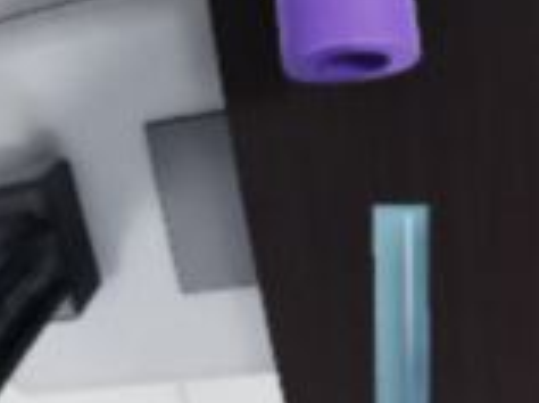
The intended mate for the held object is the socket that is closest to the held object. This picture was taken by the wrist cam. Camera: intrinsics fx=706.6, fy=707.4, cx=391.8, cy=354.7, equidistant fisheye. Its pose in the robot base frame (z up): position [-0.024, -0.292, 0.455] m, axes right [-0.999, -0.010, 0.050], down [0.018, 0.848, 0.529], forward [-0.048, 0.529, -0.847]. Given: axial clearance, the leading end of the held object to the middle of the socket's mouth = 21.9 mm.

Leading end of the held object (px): (400, 206)
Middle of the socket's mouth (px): (352, 64)
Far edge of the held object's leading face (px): (400, 206)
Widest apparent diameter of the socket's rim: 79 px
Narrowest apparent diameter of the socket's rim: 22 px
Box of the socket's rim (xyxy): [312, 51, 391, 75]
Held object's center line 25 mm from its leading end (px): (402, 376)
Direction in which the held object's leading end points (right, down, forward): [-0.01, -0.98, -0.20]
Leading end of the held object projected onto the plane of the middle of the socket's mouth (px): (383, 60)
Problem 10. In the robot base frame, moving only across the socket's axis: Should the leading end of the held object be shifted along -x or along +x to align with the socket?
+x
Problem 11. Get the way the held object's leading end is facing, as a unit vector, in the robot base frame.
[0.00, -0.94, -0.35]
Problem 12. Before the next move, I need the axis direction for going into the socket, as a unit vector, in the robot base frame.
[0.10, -0.90, -0.42]
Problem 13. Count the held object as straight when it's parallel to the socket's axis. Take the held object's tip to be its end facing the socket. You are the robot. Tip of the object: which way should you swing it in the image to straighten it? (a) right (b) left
b
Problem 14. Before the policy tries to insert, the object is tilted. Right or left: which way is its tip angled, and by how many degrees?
Right, 6 degrees
